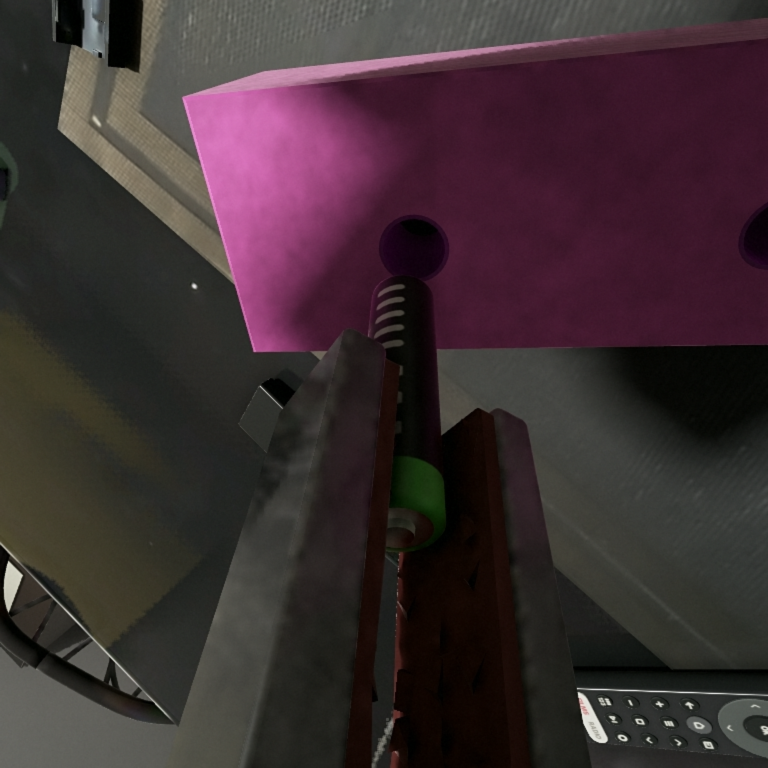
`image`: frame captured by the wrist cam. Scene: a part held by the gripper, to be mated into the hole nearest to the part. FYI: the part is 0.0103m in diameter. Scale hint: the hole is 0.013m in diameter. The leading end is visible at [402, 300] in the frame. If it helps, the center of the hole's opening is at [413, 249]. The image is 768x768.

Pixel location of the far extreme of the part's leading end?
[396, 324]

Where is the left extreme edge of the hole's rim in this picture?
[383, 243]

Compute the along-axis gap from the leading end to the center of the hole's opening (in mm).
27.5

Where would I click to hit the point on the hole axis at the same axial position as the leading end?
[400, 311]

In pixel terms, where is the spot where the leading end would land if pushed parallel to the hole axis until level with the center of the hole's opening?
[416, 240]

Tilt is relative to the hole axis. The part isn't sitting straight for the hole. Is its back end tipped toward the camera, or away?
Away

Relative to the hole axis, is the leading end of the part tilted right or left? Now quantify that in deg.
6 degrees left

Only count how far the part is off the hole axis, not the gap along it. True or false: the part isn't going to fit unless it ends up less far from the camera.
False

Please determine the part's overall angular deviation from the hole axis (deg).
8
